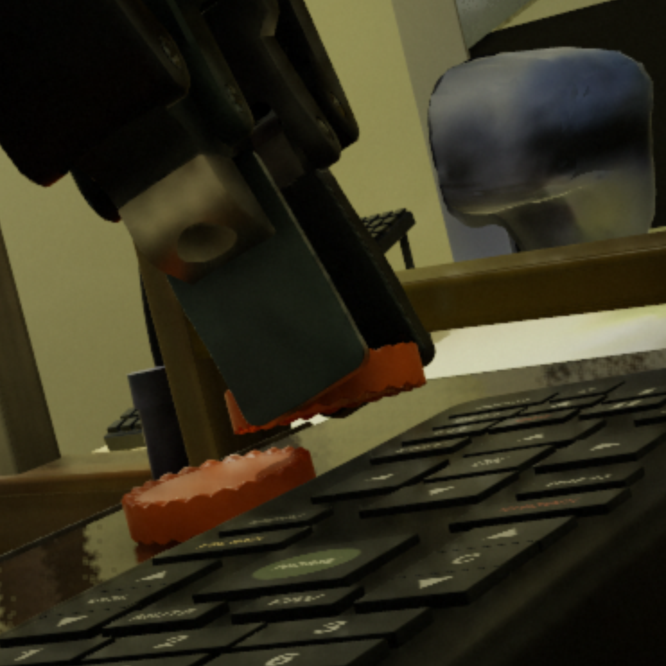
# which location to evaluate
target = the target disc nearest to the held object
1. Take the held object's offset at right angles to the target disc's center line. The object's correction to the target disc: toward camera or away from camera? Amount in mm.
Away from camera, 5.6 mm.

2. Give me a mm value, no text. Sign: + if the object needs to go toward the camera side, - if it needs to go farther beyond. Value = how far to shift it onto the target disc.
-5.6

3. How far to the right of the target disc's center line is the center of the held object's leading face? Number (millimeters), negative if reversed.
+20.7

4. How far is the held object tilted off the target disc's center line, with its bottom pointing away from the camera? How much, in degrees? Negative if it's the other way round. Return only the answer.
-11

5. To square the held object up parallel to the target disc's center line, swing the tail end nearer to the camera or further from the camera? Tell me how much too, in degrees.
11 deg nearer

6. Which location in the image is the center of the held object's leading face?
(330, 409)

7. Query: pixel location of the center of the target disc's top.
(214, 474)

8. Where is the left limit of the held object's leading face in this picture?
(234, 434)

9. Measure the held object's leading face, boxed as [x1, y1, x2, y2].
[235, 384, 427, 434]

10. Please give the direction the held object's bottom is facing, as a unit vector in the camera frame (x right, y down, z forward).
[0.25, 0.97, -0.08]

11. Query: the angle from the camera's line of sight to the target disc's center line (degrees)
81

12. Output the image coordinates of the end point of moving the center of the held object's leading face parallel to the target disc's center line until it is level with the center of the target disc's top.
(340, 447)
